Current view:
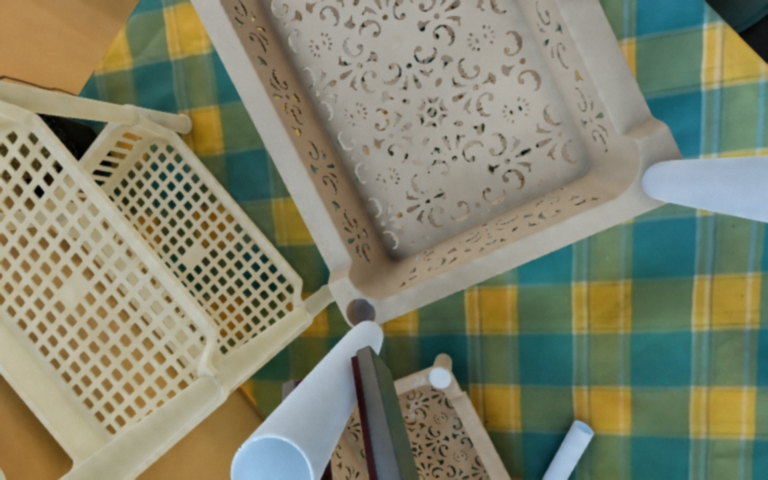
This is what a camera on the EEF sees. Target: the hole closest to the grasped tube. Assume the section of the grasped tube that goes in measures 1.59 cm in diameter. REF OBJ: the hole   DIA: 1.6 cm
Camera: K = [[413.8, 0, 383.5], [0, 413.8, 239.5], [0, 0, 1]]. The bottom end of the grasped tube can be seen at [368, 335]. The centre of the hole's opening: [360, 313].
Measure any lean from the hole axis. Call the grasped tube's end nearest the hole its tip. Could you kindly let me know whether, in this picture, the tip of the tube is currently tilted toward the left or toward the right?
The tip is tilted toward the left.
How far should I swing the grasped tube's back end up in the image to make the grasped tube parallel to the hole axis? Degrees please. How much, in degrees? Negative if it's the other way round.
-9
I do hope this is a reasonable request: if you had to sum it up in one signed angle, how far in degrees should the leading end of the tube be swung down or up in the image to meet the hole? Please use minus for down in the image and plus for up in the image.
+9°
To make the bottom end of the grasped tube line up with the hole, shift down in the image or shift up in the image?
Up
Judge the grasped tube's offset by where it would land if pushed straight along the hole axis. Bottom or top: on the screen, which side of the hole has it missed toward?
bottom
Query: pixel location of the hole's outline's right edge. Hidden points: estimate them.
[375, 314]
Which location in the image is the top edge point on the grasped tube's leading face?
[368, 320]
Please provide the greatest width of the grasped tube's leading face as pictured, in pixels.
31
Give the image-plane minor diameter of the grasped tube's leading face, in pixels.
30
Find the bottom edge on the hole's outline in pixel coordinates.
[360, 327]
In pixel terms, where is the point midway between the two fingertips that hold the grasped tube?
[337, 378]
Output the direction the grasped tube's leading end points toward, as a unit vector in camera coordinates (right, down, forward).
[0.12, -0.01, 0.99]
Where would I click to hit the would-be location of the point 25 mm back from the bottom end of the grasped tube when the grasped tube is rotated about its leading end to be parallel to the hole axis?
[352, 358]
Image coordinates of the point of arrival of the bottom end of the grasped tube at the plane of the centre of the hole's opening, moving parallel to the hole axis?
[376, 323]
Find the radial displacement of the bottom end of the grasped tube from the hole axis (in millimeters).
10.1
